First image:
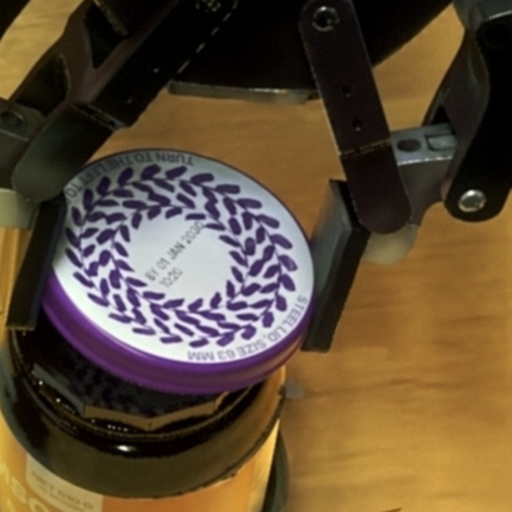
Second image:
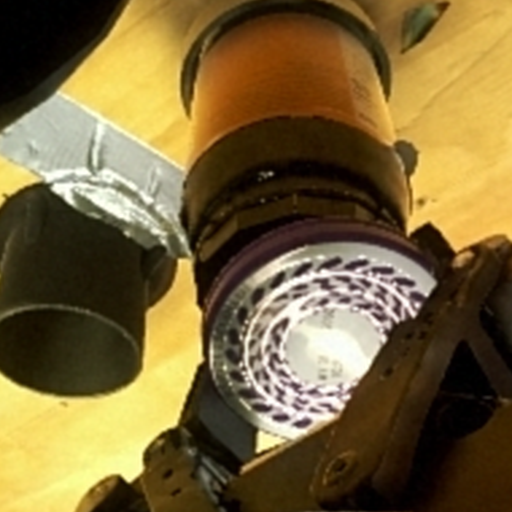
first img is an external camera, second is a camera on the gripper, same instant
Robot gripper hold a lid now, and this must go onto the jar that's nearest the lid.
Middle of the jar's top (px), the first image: x=144, y=300
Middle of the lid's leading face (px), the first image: x=171, y=279
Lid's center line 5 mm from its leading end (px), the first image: x=176, y=265
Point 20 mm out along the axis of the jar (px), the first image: x=148, y=261
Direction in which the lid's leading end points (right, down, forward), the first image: [-0.21, 0.63, 0.75]
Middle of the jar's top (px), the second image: x=303, y=294
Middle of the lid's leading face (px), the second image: x=328, y=331
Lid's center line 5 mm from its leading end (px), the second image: x=331, y=342
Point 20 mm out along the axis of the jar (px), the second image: x=308, y=352
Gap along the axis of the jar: 14.5 mm
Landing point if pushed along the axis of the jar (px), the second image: x=323, y=289
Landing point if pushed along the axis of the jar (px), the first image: x=168, y=307

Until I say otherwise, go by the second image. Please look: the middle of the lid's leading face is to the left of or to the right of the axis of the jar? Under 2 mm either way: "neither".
Right

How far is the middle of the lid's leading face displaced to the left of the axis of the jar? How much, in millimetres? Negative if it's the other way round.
-5.8

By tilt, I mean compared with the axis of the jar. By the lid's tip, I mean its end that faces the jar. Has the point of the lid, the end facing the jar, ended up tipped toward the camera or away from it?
Away from it

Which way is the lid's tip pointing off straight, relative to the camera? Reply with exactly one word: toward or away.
away

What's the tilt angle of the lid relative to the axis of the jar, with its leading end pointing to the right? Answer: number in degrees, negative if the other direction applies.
-4

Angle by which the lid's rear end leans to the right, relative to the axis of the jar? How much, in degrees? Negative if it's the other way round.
4

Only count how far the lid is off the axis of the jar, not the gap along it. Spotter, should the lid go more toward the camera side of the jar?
No

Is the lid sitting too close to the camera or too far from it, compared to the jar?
Too close
